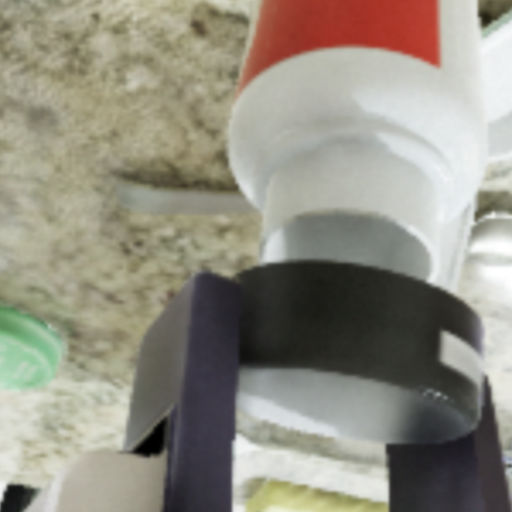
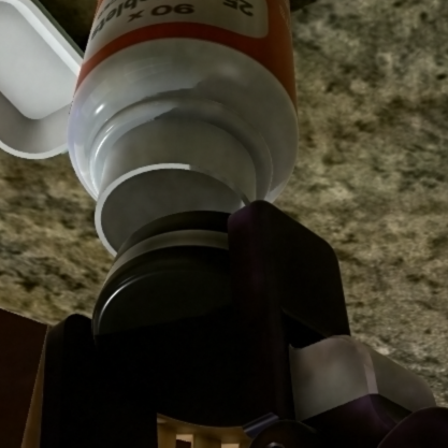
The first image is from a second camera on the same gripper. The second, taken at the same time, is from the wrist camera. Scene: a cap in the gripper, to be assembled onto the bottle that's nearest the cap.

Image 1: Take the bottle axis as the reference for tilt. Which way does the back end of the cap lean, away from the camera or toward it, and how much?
Away from the camera, 10 degrees.
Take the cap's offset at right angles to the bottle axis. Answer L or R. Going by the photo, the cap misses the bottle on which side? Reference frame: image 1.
R
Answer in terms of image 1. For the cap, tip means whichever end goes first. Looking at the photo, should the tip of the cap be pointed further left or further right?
It should be pointed further left.
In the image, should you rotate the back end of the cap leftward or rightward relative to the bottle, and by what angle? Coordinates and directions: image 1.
Rightward, 4°
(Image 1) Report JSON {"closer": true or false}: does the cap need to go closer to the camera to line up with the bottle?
{"closer": false}
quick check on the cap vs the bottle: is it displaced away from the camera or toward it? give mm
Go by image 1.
toward the camera, 9.0 mm
